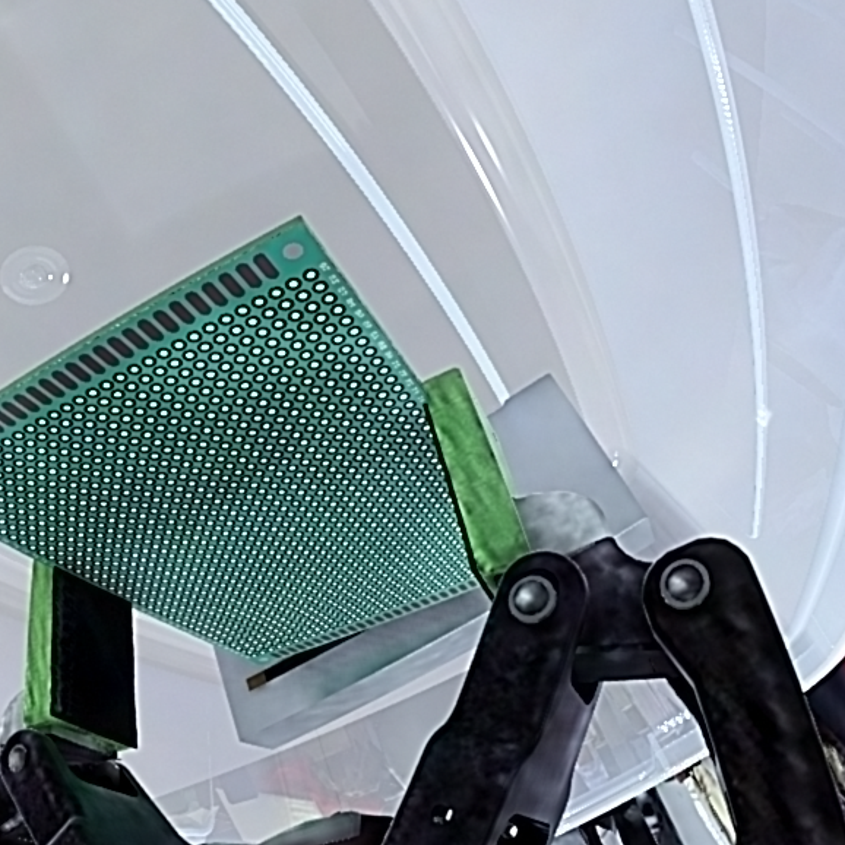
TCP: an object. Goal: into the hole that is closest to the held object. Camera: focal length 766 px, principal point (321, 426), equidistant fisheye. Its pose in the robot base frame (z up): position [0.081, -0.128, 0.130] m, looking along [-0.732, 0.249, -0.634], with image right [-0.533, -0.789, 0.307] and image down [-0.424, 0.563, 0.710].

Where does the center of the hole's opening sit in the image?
(387, 610)

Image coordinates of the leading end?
(392, 616)

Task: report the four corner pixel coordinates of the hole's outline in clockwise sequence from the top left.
(263, 671), (516, 529), (522, 540), (266, 681)

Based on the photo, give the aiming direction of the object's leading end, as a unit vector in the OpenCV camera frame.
[0.46, 0.47, 0.75]

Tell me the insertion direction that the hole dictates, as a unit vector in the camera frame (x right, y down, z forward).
[0.47, 0.46, 0.75]

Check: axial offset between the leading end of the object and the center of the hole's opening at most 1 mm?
no

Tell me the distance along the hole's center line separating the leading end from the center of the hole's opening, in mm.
10.1 mm

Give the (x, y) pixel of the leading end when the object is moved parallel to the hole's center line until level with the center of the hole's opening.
(407, 626)

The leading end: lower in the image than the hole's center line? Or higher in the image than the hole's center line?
lower

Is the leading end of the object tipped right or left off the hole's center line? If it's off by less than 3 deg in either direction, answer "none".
none

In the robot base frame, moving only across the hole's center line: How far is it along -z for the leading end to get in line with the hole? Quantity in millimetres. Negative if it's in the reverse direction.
7.0

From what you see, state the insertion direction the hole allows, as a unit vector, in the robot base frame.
[-1.00, 0.07, 0.00]

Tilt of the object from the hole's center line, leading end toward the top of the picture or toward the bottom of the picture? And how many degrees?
0 deg

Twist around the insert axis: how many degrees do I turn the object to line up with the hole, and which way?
9°, counterclockwise

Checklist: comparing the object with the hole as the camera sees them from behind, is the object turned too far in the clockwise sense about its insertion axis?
Yes

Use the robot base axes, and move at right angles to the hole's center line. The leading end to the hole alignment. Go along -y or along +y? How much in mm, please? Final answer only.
+y, 3.5 mm

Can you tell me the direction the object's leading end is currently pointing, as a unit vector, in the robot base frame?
[-1.00, 0.09, 0.00]

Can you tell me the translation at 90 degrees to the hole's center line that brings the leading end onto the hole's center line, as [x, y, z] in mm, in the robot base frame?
[0.3, 3.5, -7.0]
